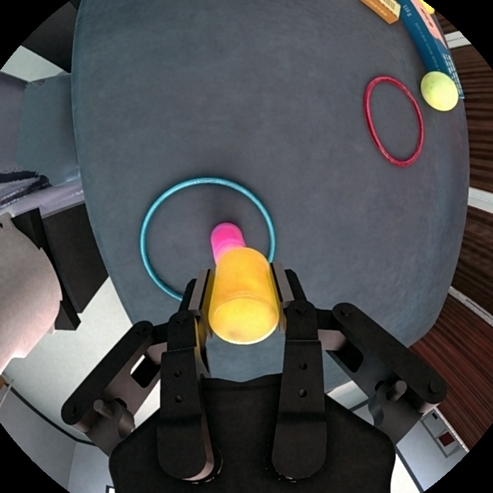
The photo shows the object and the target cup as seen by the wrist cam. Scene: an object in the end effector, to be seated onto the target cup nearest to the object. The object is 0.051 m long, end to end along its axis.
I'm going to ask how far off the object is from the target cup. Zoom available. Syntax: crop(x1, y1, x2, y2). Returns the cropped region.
crop(160, 200, 300, 340)
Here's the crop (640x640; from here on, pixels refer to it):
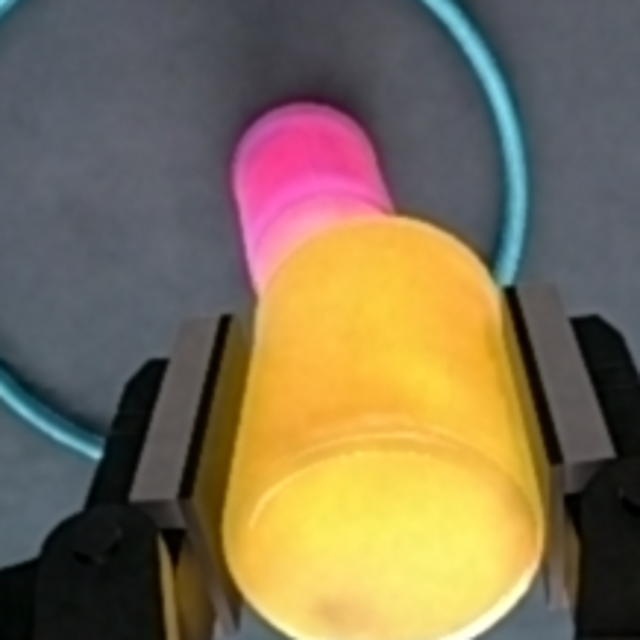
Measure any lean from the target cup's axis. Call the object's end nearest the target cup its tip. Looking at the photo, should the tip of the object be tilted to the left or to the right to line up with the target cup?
To the left.
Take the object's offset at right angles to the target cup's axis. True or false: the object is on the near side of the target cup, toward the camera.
True
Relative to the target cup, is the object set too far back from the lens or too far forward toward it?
Too far forward toward the lens, 1.0 mm.
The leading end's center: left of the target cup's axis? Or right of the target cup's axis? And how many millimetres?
right, 4.4 mm
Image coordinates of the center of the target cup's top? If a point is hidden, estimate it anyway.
(331, 268)
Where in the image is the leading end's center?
(379, 330)
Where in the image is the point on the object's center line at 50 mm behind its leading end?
(383, 551)
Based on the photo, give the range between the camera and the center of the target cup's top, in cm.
17.0 cm
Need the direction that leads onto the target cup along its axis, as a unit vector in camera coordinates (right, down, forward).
[-0.18, -0.35, 0.92]
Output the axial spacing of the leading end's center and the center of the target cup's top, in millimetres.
28.4 mm
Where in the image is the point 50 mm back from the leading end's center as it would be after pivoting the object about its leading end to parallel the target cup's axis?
(455, 545)
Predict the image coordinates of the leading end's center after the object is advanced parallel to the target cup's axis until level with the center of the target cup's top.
(353, 256)
